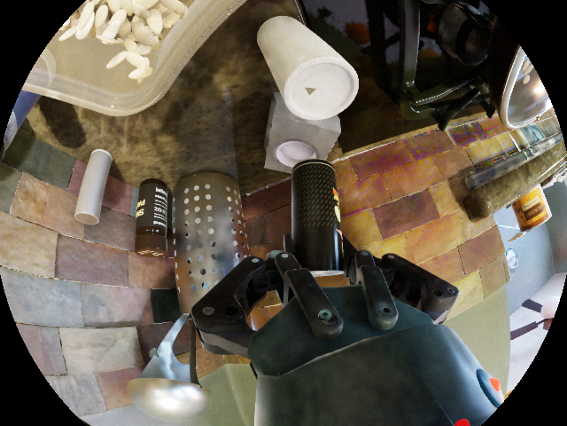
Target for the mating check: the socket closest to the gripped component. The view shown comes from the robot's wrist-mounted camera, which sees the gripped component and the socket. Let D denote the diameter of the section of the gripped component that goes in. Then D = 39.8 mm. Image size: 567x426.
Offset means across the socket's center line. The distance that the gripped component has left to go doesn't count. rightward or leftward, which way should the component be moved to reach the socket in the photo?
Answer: leftward
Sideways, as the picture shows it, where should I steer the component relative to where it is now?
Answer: Further left
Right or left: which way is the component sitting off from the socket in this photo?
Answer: right
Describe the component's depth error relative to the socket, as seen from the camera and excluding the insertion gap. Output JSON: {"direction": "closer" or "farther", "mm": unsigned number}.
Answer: {"direction": "closer", "mm": 7.0}
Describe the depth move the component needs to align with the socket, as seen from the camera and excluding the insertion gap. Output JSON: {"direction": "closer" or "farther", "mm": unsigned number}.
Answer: {"direction": "farther", "mm": 7.0}
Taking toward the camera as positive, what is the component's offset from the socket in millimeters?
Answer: 7.0 mm
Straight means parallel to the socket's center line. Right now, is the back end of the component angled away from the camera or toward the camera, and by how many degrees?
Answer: Away from the camera, 3.9 degrees
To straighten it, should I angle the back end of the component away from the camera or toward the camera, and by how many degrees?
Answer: Toward the camera, 3.9 degrees
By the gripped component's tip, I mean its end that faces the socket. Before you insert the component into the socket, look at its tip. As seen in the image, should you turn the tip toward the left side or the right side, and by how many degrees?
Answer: The right side, 7.0 degrees
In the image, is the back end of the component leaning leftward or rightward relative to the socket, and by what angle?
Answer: Rightward, 7.0°
